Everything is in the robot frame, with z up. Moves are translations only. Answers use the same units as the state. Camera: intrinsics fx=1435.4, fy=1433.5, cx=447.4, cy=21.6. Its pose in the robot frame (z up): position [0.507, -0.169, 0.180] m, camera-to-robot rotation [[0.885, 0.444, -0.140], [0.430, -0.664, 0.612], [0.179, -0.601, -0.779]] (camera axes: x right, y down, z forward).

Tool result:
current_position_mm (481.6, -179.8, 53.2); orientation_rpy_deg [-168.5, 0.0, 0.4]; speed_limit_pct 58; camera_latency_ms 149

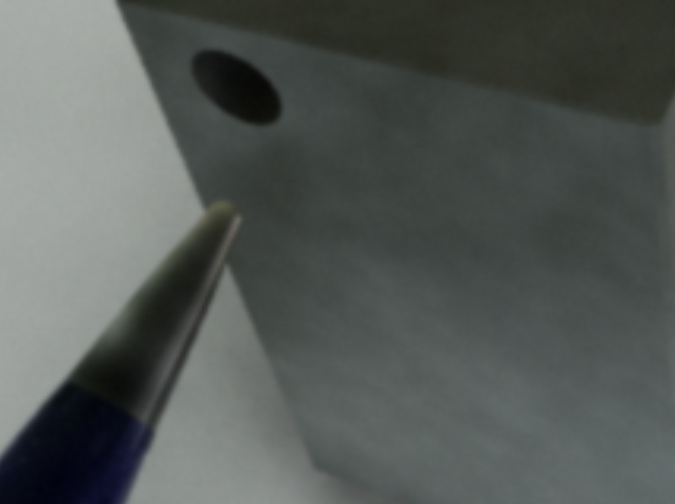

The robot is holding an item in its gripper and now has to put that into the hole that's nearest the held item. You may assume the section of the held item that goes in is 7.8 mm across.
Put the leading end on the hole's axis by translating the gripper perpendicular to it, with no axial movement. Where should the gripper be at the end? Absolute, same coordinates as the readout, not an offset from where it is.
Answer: (475.8, -179.8, 53.9)
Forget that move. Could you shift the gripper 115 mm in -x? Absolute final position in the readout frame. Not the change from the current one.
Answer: (366.6, -179.8, 53.2)
